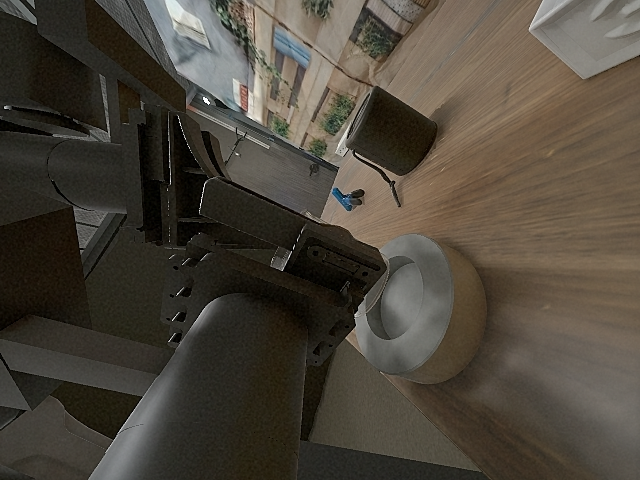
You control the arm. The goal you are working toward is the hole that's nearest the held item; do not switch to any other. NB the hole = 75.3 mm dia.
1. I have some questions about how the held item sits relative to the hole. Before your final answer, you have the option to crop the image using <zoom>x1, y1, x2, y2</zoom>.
<zoom>300, 240, 460, 400</zoom>
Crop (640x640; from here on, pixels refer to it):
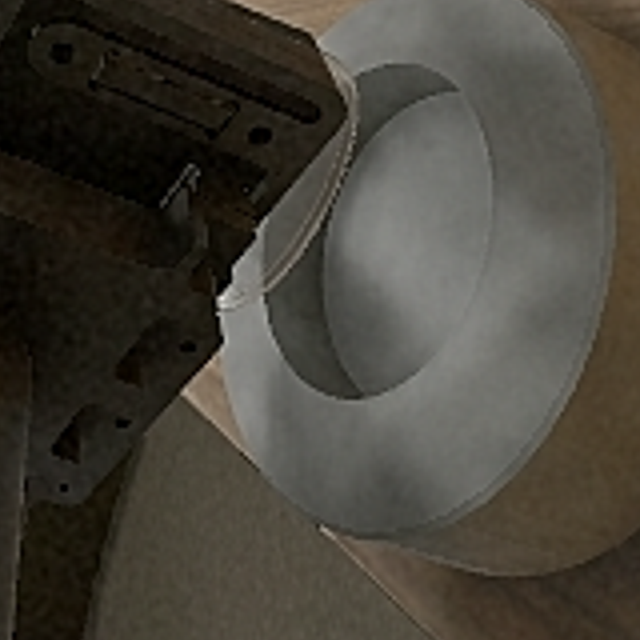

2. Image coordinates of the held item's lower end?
[280, 185]

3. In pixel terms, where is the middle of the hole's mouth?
[356, 217]

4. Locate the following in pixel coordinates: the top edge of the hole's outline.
[405, 62]

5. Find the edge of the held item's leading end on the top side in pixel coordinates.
[338, 69]

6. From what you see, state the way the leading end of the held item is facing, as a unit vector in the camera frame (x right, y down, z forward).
[0.87, 0.49, 0.01]

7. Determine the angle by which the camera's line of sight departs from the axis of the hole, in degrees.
54.3

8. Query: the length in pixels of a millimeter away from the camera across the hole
2.8

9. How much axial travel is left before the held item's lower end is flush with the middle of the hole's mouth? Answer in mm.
7.4 mm

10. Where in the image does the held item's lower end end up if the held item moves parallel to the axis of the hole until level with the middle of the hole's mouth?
[305, 194]

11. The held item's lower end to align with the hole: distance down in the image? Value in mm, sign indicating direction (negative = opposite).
0.8

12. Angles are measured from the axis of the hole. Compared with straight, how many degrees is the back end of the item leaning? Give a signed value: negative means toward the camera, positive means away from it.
+10.2°

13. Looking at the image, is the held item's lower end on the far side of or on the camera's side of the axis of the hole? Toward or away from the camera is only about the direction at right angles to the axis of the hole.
Far side

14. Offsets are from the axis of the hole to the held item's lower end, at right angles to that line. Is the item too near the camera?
No

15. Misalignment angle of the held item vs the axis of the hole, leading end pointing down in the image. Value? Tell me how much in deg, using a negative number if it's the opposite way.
8.1

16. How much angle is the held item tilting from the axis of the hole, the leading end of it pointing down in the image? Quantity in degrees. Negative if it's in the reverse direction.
8.1
